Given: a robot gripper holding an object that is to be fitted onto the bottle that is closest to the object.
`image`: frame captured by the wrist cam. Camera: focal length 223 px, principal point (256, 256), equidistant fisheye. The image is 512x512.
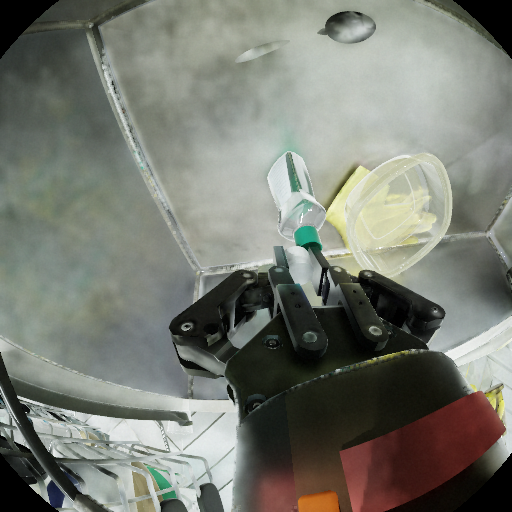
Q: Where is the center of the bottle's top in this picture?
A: (310, 249)
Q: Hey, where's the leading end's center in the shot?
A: (294, 258)
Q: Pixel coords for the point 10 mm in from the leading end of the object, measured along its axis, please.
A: (296, 266)
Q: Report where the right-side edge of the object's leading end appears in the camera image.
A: (308, 254)
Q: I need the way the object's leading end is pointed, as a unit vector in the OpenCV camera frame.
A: [-0.03, -0.63, 0.78]
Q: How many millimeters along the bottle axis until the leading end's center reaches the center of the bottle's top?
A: 5 mm
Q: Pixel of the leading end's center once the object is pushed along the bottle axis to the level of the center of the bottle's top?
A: (293, 253)
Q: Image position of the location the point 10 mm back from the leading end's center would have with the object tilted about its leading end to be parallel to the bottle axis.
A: (296, 268)
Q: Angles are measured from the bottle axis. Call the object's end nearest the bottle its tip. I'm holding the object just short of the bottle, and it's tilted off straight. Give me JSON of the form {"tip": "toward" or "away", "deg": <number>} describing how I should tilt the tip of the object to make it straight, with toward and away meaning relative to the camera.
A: {"tip": "toward", "deg": 13}
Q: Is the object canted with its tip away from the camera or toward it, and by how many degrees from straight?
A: Tip away from the camera, 13°
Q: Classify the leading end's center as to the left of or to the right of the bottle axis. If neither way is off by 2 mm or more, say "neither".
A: Left
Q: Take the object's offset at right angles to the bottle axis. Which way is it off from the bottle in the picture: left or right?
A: Left
